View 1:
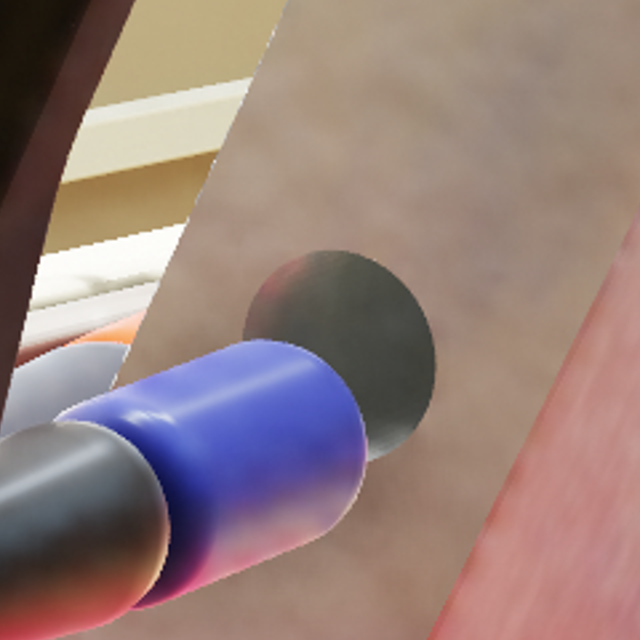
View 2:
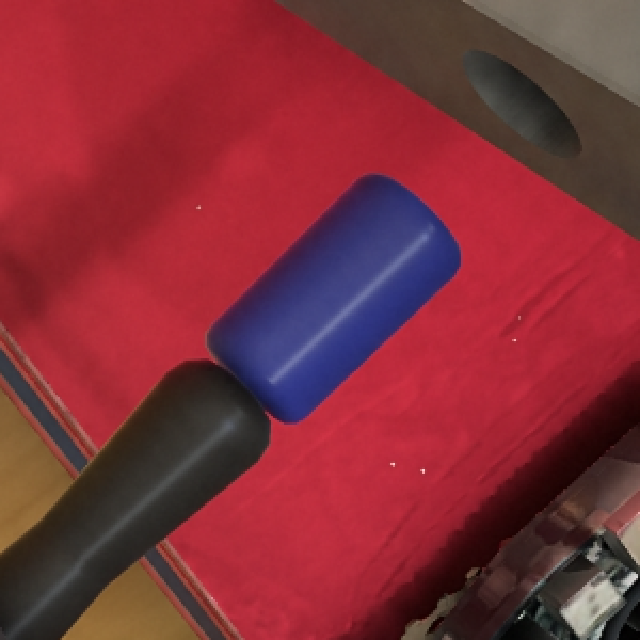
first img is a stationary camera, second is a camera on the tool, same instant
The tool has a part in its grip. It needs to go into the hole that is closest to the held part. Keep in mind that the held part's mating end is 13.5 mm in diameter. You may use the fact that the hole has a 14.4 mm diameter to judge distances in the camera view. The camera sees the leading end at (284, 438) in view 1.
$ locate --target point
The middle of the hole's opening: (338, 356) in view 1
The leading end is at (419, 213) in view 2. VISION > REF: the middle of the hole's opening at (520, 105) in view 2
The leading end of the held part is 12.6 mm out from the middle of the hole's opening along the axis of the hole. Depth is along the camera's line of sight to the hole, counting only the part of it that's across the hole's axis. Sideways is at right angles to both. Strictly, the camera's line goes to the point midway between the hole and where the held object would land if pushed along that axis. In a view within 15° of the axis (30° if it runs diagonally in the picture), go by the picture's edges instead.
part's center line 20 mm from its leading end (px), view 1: (133, 498)

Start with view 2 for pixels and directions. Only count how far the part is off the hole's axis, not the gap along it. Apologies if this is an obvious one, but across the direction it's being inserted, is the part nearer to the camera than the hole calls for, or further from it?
further

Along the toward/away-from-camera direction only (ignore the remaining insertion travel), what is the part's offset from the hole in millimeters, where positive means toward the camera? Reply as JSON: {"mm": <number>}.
{"mm": -4}
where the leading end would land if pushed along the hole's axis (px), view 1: (370, 403)
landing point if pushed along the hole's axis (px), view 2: (513, 115)

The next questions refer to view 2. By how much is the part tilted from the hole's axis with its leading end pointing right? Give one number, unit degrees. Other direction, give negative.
1
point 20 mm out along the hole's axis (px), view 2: (367, 262)
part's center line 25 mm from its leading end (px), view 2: (234, 396)
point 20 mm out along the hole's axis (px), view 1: (198, 410)
